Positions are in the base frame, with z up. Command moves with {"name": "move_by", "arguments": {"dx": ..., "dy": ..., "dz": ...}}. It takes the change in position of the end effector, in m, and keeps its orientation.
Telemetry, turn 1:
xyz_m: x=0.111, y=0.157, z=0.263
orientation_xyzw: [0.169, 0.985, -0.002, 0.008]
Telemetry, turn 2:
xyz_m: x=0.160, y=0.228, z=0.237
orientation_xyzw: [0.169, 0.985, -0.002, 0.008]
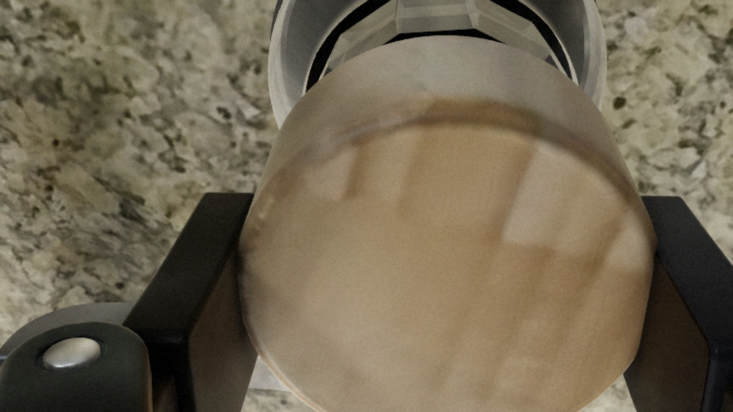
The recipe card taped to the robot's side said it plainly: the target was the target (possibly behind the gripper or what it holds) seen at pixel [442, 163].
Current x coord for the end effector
0.160
